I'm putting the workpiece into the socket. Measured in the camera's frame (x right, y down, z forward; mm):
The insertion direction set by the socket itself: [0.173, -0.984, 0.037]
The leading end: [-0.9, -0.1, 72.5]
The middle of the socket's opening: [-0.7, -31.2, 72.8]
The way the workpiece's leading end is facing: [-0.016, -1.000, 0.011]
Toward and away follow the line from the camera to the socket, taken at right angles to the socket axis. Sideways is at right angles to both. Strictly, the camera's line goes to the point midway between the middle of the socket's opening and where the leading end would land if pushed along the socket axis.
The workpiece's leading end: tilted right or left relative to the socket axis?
Left
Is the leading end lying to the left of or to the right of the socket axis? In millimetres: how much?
5.2 mm right
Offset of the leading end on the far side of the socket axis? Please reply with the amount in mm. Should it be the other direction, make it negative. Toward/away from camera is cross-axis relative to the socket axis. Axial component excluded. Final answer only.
0.6
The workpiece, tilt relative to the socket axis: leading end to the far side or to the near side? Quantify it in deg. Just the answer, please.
1° to the near side
